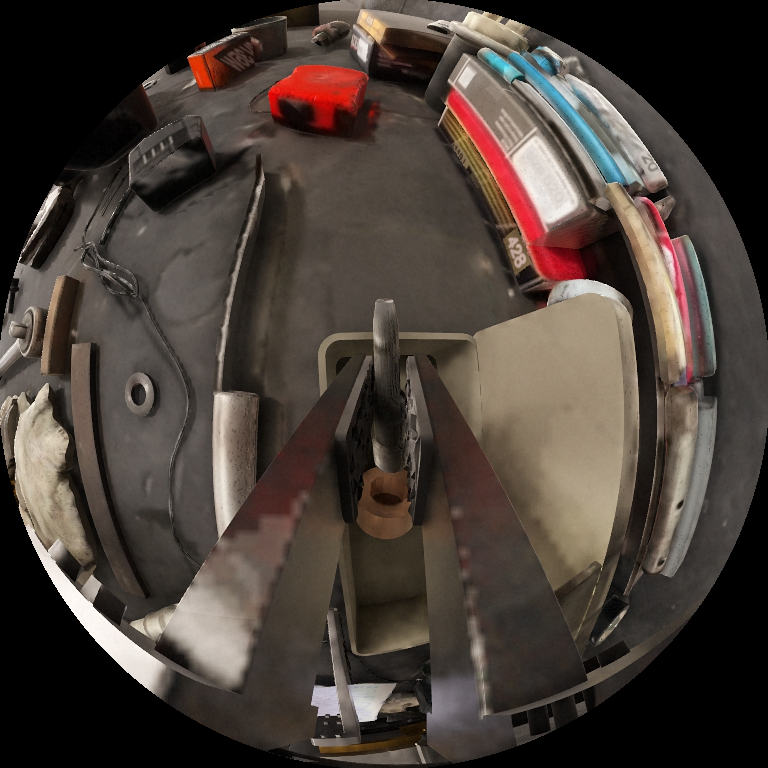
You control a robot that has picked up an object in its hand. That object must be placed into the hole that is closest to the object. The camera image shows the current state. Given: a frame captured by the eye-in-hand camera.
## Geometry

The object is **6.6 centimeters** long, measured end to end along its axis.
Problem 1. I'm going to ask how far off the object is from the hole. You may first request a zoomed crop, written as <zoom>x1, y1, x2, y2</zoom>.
<zoom>220, 310, 450, 540</zoom>
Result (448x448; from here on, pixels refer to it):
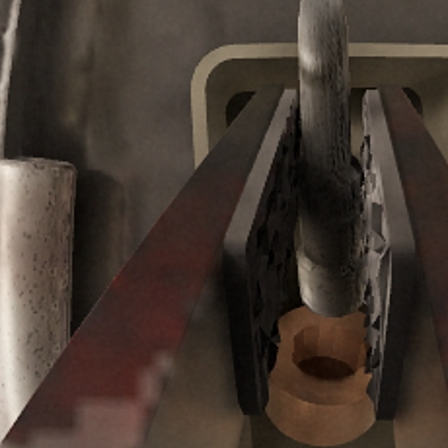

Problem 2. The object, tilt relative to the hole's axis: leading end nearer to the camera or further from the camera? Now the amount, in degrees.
Further, 7°

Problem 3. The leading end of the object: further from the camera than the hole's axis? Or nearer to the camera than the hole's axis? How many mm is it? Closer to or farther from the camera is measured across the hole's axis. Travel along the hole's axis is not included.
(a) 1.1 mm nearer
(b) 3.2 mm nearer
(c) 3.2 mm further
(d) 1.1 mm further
c

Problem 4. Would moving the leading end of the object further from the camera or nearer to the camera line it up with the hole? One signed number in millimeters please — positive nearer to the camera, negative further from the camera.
3.2

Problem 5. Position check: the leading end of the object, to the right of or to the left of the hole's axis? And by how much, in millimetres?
Left, 0.5 mm

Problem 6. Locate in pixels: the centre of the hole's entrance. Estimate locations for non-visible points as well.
(328, 350)

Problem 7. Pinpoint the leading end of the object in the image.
(332, 293)

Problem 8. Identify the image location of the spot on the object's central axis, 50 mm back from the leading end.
(325, 87)

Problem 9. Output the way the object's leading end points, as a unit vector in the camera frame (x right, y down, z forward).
[0.04, 0.80, 0.60]

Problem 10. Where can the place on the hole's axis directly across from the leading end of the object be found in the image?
(333, 305)

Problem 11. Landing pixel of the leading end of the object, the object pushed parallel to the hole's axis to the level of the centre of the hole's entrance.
(327, 339)
